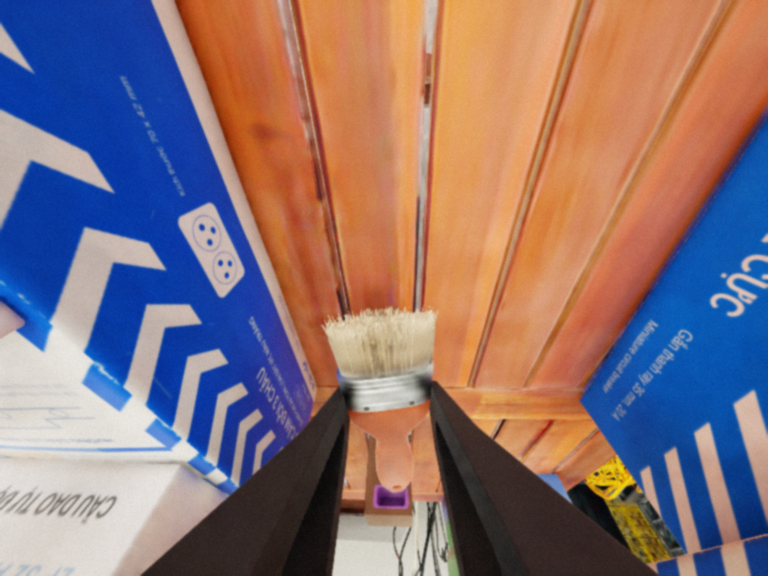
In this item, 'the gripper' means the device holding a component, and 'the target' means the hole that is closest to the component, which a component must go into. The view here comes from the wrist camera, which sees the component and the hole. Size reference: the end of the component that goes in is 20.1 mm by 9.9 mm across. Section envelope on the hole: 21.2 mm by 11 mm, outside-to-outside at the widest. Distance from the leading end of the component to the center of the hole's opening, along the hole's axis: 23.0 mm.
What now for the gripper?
Turn the component 7° clockwise, as seen from its rear end. Shift the component 5.2 mm left. Then guide it straight in.
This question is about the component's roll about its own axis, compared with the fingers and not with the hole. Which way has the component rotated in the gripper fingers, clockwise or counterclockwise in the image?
Counterclockwise
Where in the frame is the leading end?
(396, 486)
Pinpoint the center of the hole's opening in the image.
(390, 496)
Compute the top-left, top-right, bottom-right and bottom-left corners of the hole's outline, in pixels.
(377, 487), (404, 487), (405, 506), (376, 505)
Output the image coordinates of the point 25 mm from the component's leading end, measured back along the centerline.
(395, 473)
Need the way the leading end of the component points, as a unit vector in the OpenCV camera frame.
[0.06, 0.81, 0.58]
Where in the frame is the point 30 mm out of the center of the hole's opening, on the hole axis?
(388, 483)
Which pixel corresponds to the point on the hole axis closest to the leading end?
(389, 486)
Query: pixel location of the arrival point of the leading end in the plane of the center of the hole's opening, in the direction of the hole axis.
(397, 496)
